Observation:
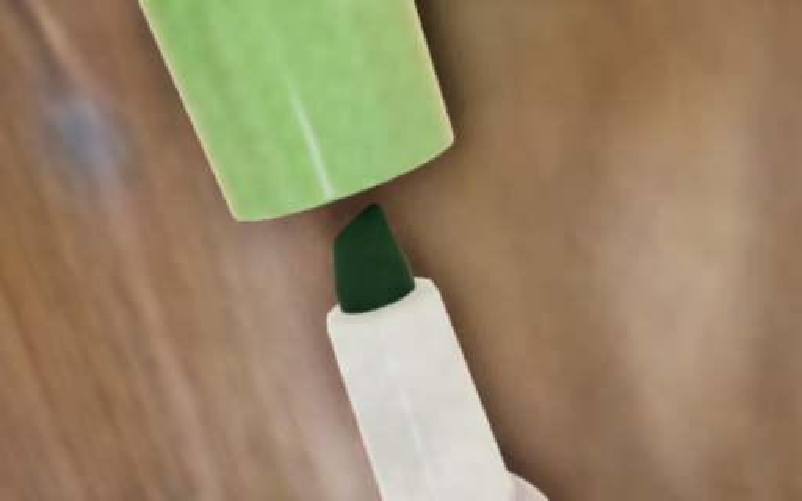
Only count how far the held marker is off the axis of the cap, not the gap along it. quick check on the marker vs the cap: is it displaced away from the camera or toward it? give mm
toward the camera, 1.7 mm

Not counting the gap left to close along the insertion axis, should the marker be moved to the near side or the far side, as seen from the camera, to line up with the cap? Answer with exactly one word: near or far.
far

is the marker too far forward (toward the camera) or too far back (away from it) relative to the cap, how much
too far forward, 1.7 mm
